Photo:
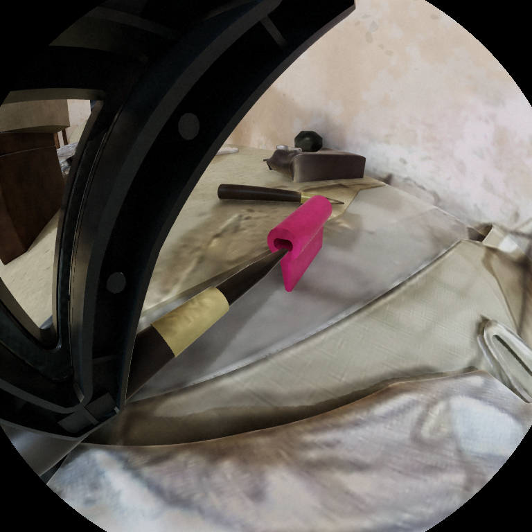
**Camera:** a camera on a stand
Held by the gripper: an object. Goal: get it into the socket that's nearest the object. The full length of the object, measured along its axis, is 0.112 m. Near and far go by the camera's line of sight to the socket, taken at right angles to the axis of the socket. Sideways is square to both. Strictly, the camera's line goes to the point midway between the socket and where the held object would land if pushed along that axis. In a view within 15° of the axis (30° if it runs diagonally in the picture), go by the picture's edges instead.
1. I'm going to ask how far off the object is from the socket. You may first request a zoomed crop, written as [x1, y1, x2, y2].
[240, 210, 360, 330]
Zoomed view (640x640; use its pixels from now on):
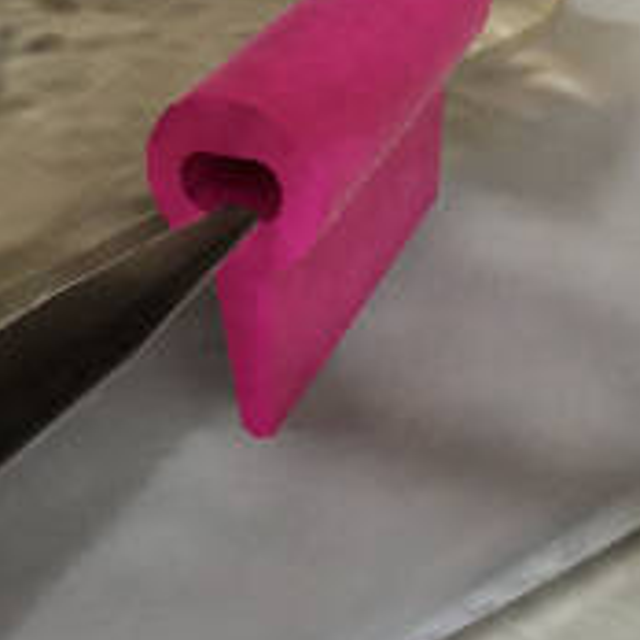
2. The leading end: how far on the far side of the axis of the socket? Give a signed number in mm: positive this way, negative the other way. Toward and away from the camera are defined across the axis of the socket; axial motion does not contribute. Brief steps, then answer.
Leading end at (241, 213), socket at (230, 187)
Gap along the axis ≈ 6.3 mm
Pushed straight in, it lands at (281, 170)
Its miss has a component of 47.0 px toward the camera
Scale that way ≈ 10.63 px/mm
Offset = 47.0 / 10.63 = 4.4 mm
Final answer: -4.4
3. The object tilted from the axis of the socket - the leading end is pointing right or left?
right
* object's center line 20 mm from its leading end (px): (46, 360)
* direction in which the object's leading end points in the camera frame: [0.60, -0.45, 0.66]
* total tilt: 7 degrees
